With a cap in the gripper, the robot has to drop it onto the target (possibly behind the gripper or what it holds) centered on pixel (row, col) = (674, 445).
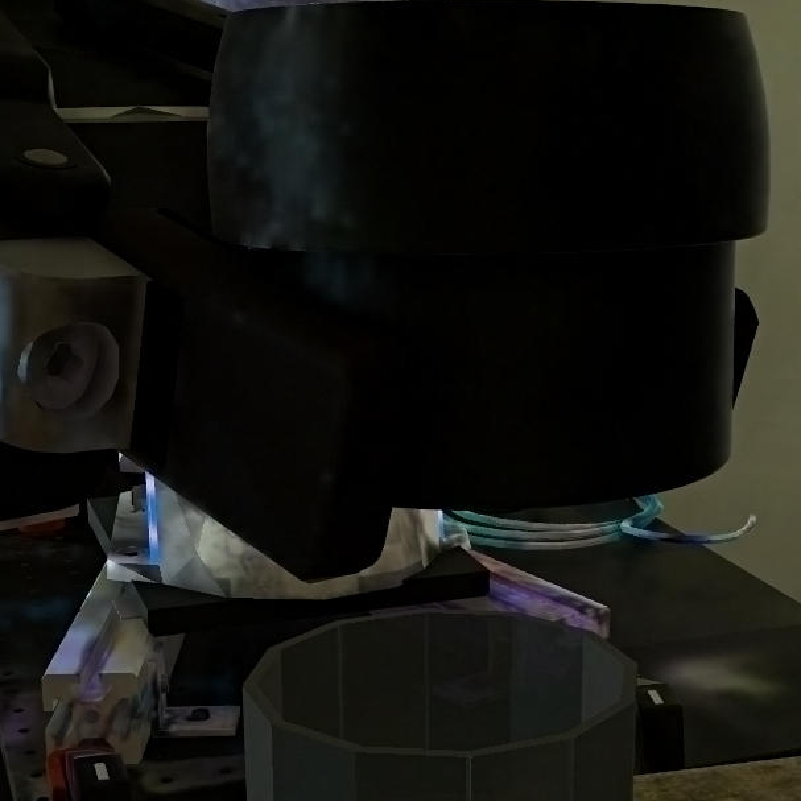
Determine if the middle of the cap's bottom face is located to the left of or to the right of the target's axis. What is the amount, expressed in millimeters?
5 mm right

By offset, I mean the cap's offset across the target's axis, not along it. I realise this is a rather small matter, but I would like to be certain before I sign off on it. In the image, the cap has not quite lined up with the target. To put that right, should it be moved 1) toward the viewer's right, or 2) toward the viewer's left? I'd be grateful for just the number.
2

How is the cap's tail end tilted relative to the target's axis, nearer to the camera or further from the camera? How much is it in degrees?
3° further

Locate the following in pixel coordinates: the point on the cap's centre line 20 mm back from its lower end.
(493, 255)

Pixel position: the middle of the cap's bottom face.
(498, 457)

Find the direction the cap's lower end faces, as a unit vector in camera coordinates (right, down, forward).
[0.00, 0.97, 0.23]

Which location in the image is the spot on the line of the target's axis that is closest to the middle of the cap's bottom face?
(444, 454)

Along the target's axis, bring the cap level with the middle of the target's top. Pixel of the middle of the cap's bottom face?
(496, 678)

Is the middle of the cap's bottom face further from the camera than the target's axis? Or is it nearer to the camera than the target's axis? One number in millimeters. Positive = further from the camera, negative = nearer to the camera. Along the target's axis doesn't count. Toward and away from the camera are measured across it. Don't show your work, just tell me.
-1

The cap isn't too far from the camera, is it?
No, it isn't.

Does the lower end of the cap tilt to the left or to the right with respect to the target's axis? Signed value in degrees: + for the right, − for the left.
+2

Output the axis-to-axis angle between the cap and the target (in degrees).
3
